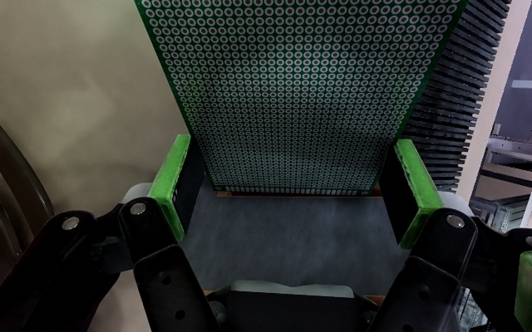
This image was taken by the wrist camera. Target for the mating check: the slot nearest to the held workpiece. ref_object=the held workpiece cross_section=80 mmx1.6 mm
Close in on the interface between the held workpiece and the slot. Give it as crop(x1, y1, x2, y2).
crop(130, 0, 450, 320)
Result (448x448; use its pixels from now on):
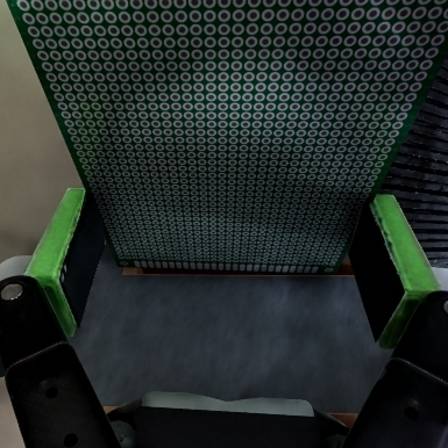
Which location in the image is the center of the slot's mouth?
x=250, y=267
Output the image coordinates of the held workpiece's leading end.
x=224, y=268
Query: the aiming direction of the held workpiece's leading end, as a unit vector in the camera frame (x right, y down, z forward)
[0.05, 0.54, 0.84]
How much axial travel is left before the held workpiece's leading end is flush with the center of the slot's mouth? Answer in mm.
1 mm
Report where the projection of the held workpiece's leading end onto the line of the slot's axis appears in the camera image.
x=250, y=265
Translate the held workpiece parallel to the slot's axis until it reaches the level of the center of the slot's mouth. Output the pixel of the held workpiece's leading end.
x=224, y=270
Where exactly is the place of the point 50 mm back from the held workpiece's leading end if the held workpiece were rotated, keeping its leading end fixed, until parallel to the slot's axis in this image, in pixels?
x=224, y=181
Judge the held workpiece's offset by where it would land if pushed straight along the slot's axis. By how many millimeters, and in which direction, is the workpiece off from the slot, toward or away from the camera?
2 mm toward the camera
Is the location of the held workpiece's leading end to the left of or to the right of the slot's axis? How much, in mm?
left, 9 mm
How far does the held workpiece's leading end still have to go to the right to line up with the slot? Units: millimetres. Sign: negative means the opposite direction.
9
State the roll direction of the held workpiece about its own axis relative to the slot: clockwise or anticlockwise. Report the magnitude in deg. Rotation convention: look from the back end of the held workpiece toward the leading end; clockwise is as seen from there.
clockwise, 1.4°
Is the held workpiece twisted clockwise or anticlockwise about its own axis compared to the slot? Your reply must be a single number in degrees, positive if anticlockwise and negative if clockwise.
-1.4
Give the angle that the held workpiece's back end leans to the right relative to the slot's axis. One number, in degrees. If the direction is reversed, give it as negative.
0.8
